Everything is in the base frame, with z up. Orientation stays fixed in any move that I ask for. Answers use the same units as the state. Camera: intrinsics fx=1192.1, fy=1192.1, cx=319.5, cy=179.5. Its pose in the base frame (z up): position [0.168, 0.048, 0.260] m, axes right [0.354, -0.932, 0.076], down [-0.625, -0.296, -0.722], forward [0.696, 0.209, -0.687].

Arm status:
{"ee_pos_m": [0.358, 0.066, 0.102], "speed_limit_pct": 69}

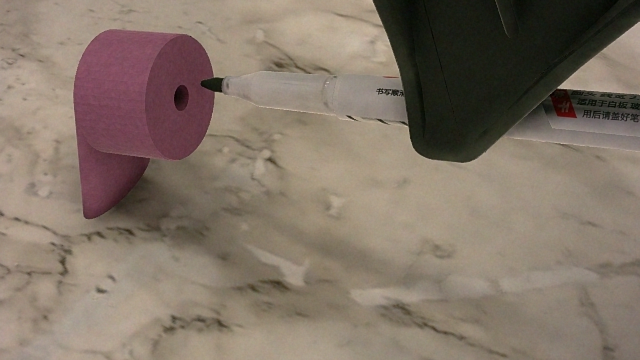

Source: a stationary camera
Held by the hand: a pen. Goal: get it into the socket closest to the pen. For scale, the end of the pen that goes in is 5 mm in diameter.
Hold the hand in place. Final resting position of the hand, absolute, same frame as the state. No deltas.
[0.358, 0.066, 0.102]
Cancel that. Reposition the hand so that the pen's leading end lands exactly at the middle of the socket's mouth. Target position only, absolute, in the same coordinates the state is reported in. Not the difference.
[0.358, 0.071, 0.096]
